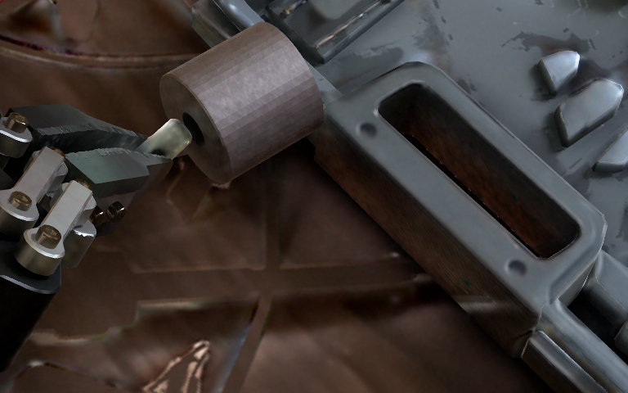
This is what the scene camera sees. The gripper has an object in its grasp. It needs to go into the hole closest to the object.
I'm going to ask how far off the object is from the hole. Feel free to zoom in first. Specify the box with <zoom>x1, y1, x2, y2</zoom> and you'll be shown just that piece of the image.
<zoom>130, 90, 230, 190</zoom>
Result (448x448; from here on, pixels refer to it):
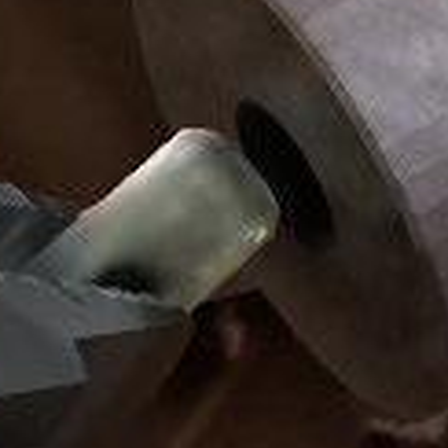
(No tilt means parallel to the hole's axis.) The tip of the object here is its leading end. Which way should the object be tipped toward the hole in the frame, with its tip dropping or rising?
dropping
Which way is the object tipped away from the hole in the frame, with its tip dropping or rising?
rising
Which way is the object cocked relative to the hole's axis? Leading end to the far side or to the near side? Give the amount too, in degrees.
far side, 1°
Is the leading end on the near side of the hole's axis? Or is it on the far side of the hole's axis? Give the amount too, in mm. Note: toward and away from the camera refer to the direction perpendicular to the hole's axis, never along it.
far side, 2.3 mm
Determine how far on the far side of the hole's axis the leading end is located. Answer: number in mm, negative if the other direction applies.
+2.3
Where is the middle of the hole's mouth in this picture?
(285, 179)
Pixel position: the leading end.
(236, 174)
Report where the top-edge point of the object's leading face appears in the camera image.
(190, 121)
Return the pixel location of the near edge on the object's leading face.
(255, 163)
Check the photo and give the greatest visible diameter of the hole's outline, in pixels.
179 px
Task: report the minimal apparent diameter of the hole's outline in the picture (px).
55 px
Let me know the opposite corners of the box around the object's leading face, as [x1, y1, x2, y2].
[187, 121, 286, 227]
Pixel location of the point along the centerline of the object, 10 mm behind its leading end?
(124, 274)
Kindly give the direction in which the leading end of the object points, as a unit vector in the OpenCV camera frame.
[0.68, -0.65, 0.34]
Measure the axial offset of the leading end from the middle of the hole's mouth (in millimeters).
2.0 mm
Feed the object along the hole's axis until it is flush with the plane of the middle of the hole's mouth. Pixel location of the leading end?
(262, 160)
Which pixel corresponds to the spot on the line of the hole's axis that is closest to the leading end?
(260, 193)
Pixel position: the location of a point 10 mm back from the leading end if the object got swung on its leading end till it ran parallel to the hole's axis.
(106, 249)
